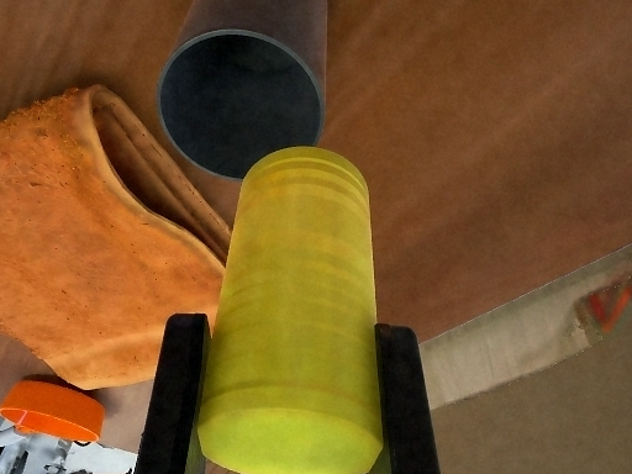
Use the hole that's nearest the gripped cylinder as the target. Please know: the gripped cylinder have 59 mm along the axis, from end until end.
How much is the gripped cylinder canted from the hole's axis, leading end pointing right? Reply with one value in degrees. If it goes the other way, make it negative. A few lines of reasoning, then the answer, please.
Leading end at (303,200)
50 mm back along its center line: (290,397)
If it were straight, that would be at (289,401)
The difference has a component of 0.1 px left
At about 5.93 px/mm, that's 0.1 / 5.93 = 0.0 mm
Its back end leans asin(0.0 / 50) = 0° that way
=> 0

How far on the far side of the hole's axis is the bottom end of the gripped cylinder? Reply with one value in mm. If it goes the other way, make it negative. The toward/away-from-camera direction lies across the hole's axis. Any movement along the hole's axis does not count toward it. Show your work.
Leading end at (303,200), hole at (240,116)
Gap along the axis ≈ 25.4 mm
Pushed straight in, it lands at (308,134)
Its miss has a component of 8.0 px away from the camera
Scale that way ≈ 3.32 px/mm
Offset = 8.0 / 3.32 = 2.4 mm
=> +2.4
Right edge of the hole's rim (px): (319,128)
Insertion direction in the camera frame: [0.10, -0.79, 0.61]
